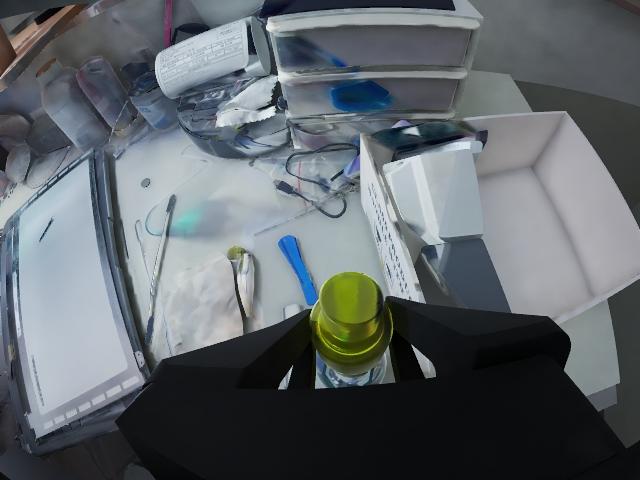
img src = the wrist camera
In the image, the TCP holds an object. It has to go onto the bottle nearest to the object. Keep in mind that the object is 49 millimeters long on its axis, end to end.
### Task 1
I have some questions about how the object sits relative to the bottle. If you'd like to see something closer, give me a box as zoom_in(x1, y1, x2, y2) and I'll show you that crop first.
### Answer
zoom_in(250, 270, 410, 430)
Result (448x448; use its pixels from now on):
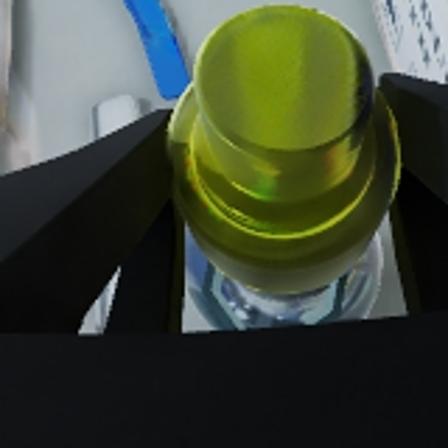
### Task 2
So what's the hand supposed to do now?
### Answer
Tilt the object's rear end 6.1 deg toward the bottom of the picture, pivoting on its lower end. Shift the object 0.9 mm to the left and 11.3 mm toward the bottom of the picture. Then push it straight on.
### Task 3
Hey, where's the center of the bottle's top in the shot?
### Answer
(276, 277)
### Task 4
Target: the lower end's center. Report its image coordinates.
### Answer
(281, 196)
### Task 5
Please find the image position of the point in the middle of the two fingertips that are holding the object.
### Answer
(279, 134)
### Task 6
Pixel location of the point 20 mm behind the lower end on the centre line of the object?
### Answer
(282, 160)
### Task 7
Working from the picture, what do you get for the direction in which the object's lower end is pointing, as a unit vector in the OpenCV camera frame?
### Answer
[0.08, 0.52, 0.85]
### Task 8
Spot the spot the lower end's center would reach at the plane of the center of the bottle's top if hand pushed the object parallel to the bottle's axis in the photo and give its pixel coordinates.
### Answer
(281, 207)
